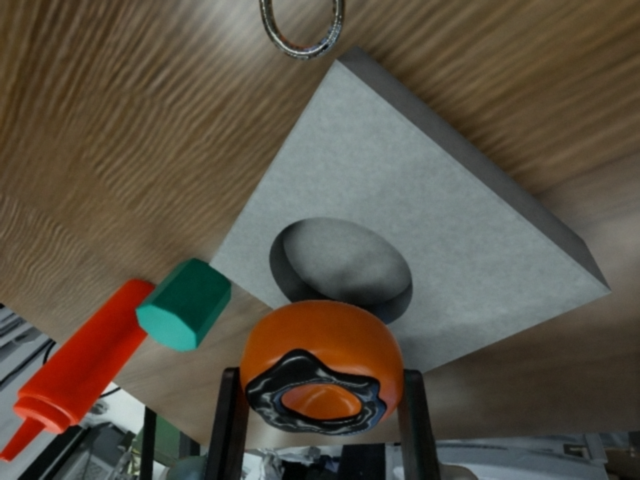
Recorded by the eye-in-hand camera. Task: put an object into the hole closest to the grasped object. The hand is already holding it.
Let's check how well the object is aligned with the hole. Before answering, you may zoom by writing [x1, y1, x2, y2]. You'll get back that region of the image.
[190, 130, 490, 430]
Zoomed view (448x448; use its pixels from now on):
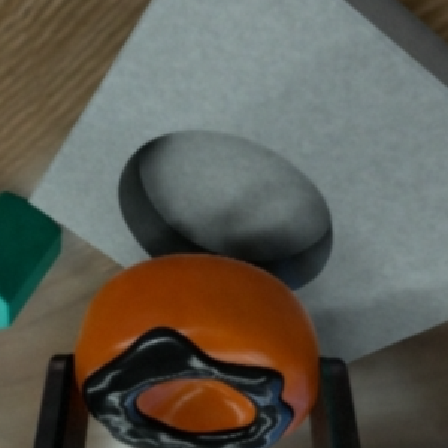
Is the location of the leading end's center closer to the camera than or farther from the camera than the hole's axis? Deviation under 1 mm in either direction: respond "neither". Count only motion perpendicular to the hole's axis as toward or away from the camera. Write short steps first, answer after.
Leading end at (199, 318), hole at (220, 224)
Gap along the axis ≈ 20.2 mm
Pushed straight in, it lands at (218, 263)
Its miss has a component of 37.6 px farther from the camera
Scale that way ≈ 2.32 px/mm
Offset = 37.6 / 2.32 = 16.2 mm
Answer: Farther
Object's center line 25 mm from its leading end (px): (197, 410)
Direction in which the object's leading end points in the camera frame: [0.03, -0.61, 0.79]
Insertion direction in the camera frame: [0.29, -0.58, 0.76]
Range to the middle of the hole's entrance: 14.1 cm
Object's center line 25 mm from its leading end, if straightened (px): (169, 405)
